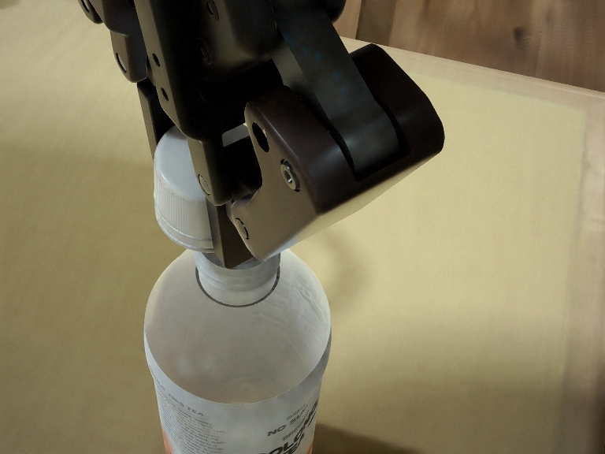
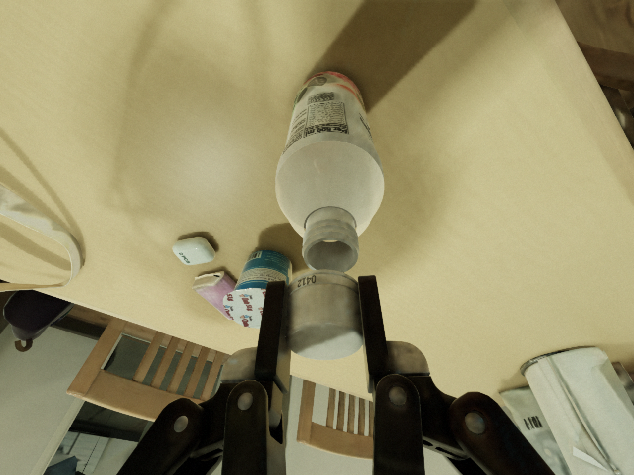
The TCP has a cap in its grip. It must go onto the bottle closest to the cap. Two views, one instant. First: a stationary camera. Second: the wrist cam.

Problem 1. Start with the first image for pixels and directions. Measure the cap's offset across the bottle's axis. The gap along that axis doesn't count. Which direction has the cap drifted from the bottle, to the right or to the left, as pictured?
It has drifted to the left.
